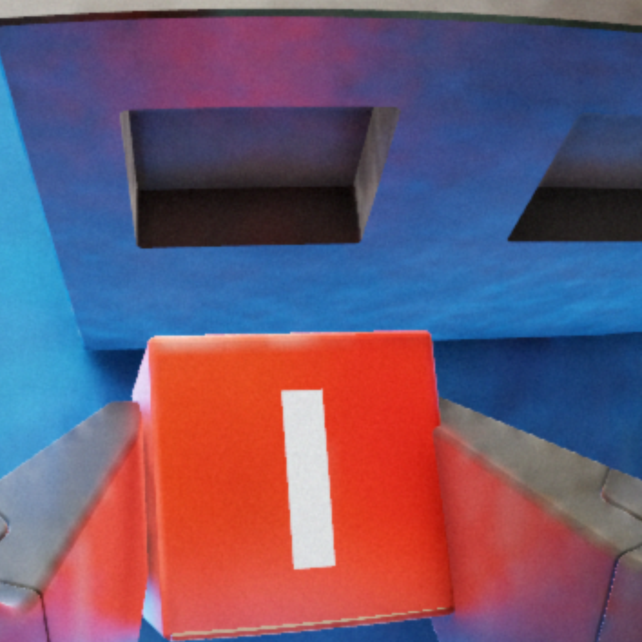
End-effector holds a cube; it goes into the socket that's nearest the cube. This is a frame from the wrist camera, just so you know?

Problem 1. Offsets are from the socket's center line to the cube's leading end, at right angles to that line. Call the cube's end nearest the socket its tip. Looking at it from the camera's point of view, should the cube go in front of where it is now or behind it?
behind
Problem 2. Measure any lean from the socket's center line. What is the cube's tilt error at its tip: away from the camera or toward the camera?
The tip is off by 10° toward the camera.
